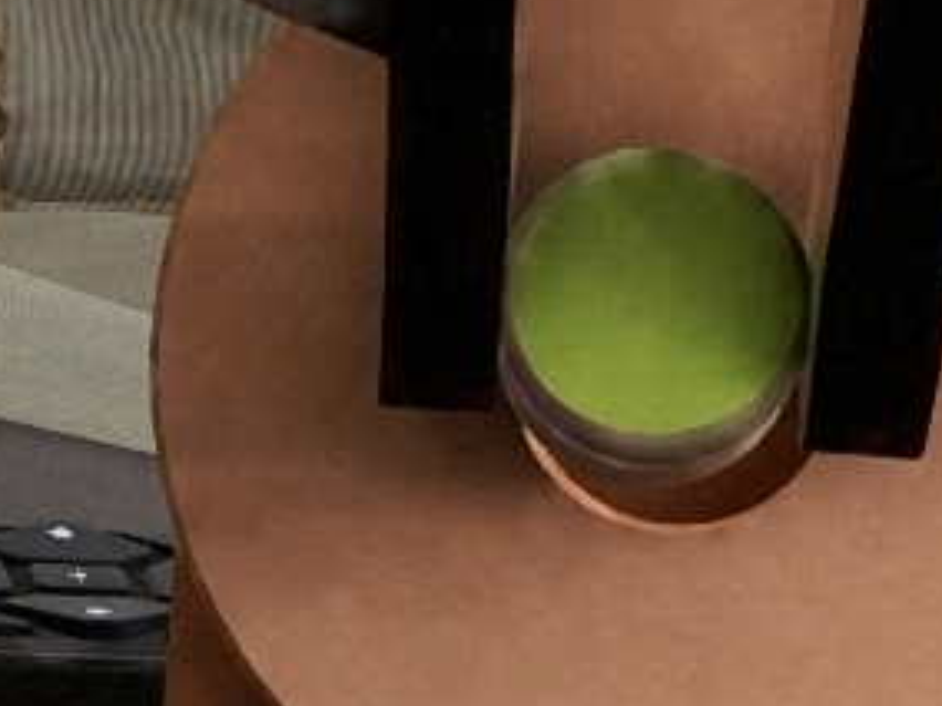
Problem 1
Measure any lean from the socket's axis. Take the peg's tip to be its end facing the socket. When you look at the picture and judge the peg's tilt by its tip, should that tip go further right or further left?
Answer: The tip should go further right.

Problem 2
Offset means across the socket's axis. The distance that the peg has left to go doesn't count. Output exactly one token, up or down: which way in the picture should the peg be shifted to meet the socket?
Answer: down

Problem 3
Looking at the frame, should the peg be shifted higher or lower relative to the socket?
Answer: Lower

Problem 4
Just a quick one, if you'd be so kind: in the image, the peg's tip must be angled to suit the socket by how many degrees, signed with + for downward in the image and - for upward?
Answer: -6.6°

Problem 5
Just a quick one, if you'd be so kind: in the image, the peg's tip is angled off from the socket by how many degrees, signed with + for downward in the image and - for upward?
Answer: +6.6°

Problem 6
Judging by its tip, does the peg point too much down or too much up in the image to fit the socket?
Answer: down

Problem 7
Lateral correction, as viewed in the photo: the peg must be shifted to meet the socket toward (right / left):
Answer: Right
